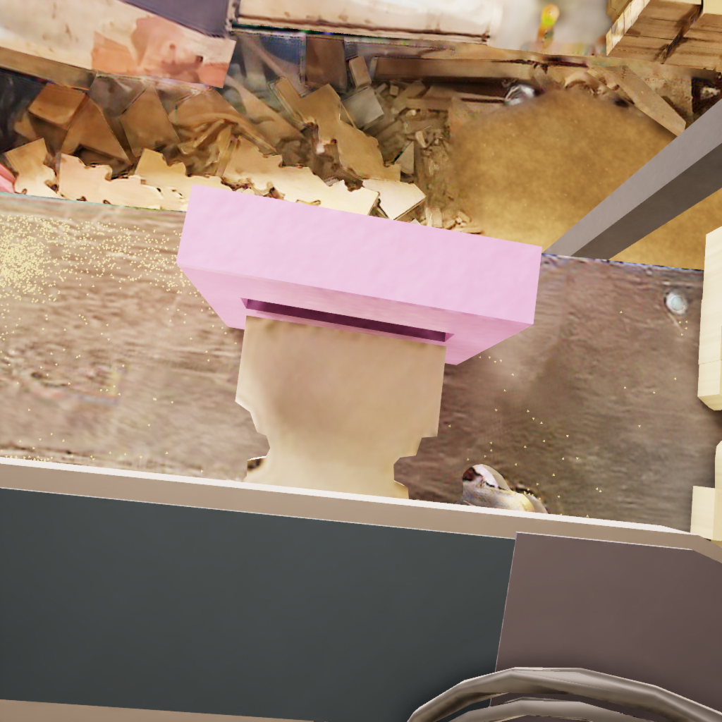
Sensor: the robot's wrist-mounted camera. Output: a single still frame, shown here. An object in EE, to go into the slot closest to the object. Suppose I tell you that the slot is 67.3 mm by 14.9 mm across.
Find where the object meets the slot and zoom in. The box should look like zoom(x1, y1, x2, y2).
zoom(140, 240, 540, 640)
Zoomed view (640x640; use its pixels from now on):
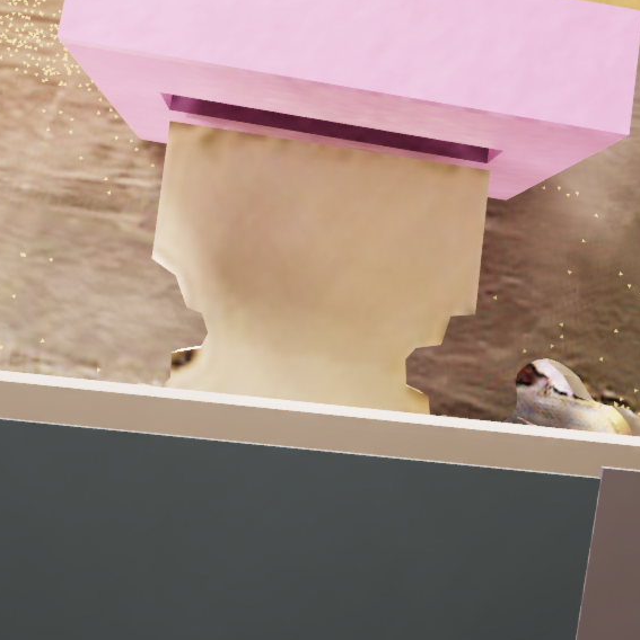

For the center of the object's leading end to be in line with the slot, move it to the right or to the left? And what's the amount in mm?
left, 0.4 mm

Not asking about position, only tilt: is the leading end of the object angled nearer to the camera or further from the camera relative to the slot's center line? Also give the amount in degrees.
further, 1 deg

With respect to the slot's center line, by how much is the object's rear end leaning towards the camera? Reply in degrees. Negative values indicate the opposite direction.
+1

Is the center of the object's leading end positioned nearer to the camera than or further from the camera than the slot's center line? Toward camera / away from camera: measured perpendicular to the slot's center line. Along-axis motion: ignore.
further

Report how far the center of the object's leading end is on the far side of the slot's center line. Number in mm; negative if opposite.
+4.1

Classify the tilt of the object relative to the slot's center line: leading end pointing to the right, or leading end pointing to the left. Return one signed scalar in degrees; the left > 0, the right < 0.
+1

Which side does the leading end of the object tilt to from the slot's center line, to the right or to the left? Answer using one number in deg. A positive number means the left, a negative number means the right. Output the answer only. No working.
+1
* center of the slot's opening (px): (331, 129)
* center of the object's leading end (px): (330, 149)
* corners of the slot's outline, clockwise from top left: (159, 92), (503, 150), (486, 163), (169, 109)
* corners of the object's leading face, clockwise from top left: (170, 118), (490, 168), (477, 178), (176, 131)
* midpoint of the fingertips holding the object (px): (293, 441)
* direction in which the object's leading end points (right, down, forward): [0.14, -0.98, 0.16]
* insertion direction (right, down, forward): [0.15, -0.98, 0.14]
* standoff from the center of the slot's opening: 3.4 mm
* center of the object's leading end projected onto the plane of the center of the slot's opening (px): (332, 134)
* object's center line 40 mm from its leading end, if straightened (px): (298, 345)
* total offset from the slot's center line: 4.1 mm
